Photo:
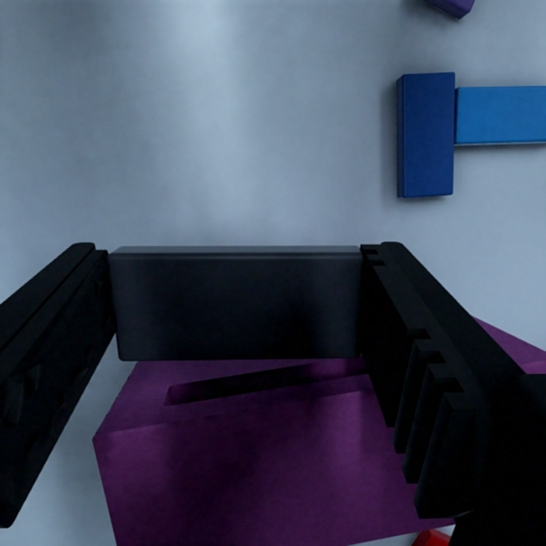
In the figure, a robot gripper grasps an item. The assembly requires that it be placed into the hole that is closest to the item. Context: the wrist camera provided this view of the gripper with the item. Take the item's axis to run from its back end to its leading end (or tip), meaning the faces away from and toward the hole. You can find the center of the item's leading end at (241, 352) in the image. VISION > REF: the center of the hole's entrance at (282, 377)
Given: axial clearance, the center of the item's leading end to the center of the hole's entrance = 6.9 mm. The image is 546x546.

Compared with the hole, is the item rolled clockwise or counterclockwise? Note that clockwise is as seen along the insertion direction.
clockwise
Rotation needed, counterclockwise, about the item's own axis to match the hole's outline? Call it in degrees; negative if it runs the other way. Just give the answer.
+4
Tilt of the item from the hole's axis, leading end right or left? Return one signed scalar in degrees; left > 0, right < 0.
+7
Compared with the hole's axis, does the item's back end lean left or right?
right
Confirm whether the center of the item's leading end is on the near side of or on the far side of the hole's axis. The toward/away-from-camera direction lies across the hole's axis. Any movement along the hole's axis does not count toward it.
near side
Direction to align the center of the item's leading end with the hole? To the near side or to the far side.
far side
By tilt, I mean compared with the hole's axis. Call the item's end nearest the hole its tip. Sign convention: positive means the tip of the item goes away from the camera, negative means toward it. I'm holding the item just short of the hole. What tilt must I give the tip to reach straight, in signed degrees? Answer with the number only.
-6
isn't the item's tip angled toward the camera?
no
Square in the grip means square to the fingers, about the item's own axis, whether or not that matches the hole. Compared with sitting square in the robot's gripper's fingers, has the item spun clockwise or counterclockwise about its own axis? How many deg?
0°
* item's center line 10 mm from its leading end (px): (240, 301)
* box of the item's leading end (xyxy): [117, 342, 361, 363]
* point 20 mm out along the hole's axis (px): (269, 276)
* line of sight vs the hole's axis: 64°
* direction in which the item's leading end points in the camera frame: [-0.01, 0.96, 0.29]
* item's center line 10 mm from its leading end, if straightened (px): (234, 300)
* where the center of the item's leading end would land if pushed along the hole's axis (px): (246, 387)
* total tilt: 9°
